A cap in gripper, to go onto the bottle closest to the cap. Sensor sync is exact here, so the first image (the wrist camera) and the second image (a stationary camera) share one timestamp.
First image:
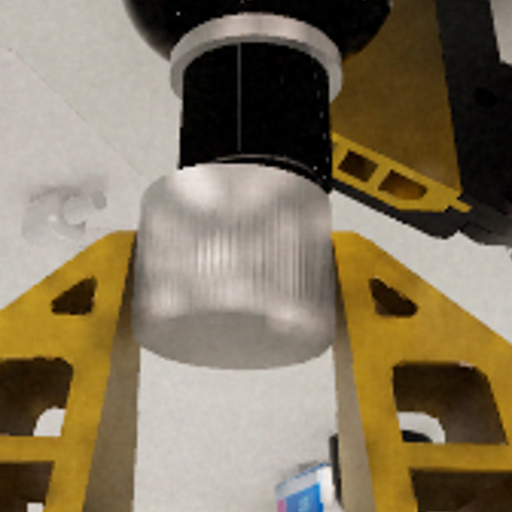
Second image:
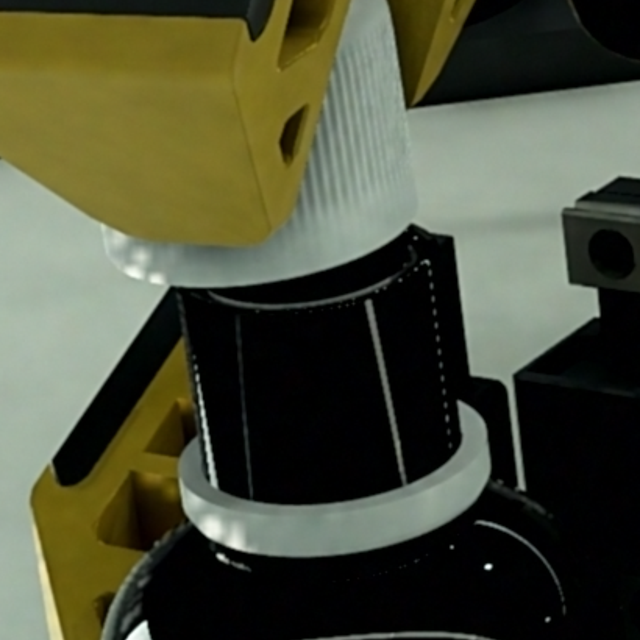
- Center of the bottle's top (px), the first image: (254, 185)
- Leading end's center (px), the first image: (235, 206)
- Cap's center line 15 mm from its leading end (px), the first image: (233, 309)
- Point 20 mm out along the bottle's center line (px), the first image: (254, 320)
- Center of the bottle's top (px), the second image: (306, 263)
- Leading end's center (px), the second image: (261, 226)
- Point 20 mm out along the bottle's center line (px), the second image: (276, 47)
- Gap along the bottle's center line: 0.4 cm
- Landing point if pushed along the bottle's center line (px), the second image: (268, 274)
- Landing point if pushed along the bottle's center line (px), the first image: (236, 177)

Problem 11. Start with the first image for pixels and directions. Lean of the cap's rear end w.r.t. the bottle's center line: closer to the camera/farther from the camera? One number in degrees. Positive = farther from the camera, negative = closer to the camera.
-1

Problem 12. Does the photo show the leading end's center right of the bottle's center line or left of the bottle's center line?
Left

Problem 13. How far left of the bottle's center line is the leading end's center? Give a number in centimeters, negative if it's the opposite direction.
+0.3

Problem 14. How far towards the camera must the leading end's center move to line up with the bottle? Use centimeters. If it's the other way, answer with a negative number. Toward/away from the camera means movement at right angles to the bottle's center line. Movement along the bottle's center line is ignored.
-0.2

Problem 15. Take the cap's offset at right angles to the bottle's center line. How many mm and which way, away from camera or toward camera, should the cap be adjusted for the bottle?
2 mm away from the camera.

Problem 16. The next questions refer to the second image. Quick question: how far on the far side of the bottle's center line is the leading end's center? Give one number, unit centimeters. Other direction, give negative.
-0.1

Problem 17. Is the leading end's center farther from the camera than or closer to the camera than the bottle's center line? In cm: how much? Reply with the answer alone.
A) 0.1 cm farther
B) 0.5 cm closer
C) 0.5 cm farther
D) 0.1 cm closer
D

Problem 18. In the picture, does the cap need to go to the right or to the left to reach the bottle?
It needs to go to the right.

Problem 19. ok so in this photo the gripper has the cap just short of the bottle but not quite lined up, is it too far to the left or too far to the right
too far to the left
